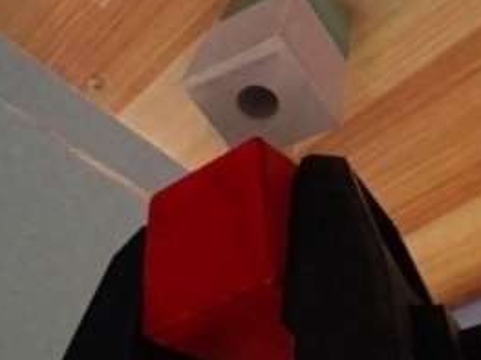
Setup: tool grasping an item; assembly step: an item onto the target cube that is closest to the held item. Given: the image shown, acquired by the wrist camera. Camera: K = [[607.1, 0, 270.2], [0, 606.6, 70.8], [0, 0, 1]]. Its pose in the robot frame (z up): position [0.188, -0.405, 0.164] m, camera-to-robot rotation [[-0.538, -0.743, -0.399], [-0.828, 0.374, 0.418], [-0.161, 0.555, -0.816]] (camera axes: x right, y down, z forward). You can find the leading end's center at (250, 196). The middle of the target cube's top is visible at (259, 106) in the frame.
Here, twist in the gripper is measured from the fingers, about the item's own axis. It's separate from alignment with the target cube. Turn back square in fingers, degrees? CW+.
+6°
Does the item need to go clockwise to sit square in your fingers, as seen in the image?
Yes
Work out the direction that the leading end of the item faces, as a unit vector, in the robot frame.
[0.27, 0.12, -0.95]
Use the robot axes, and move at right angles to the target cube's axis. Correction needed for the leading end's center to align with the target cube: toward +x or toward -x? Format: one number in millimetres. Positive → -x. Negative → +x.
-3
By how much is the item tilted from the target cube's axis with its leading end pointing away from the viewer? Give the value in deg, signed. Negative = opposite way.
-7
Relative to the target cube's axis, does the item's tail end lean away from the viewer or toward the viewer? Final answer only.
away
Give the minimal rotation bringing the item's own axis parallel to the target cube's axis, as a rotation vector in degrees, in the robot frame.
[-7, 16, 0]
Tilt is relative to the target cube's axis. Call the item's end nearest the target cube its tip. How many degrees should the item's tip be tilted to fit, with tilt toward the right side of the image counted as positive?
16°
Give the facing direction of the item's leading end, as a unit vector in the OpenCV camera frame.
[-0.09, -0.69, 0.72]
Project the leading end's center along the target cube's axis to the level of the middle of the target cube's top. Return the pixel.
(272, 110)
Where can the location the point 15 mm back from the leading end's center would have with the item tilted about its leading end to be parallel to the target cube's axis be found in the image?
(235, 254)
